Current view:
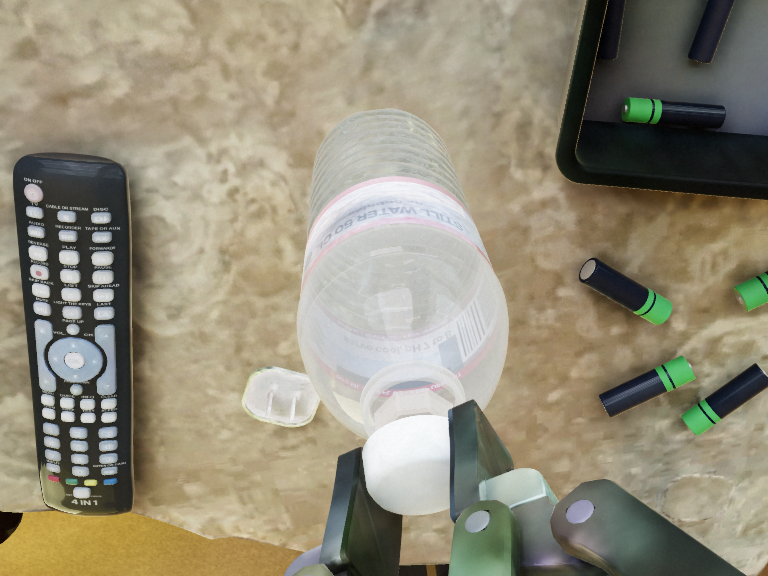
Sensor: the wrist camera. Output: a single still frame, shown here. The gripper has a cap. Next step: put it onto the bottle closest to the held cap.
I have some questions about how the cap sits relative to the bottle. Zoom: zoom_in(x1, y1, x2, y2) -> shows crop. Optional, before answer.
zoom_in(340, 350, 520, 530)
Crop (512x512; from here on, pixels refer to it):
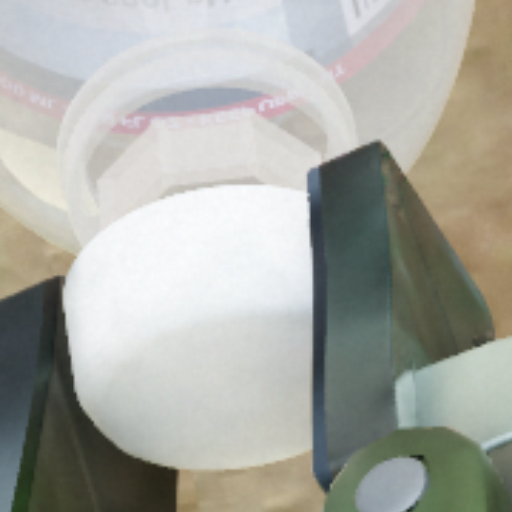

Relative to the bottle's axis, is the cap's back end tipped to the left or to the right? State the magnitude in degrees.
right, 2°

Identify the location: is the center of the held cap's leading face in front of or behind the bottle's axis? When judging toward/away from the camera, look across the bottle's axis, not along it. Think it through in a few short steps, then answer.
Leading end at (220,281), bottle at (219,258)
Gap along the axis ≈ 5.4 mm
Pushed straight on, it lands at (215,239)
Its miss has a component of 19.5 px toward the viewer
Scale that way ≈ 8.9 px/mm
Offset = 19.5 / 8.9 = 2.2 mm
So: in front

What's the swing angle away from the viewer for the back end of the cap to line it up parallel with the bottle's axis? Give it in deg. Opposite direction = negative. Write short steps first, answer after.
Leading end at (220,281)
10 mm back along its center line: (237,383)
If it were straight, that would be at (231,363)
The difference has a component of 22.8 px away from the viewer
At about 9.21 px/mm, that's 22.8 / 9.21 = 2.5 mm
Its back end leans asin(2.5 / 10) = 14° that way, so its leading end points toward the viewer
So: -14
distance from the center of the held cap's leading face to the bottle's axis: 2.2 mm
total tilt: 14°
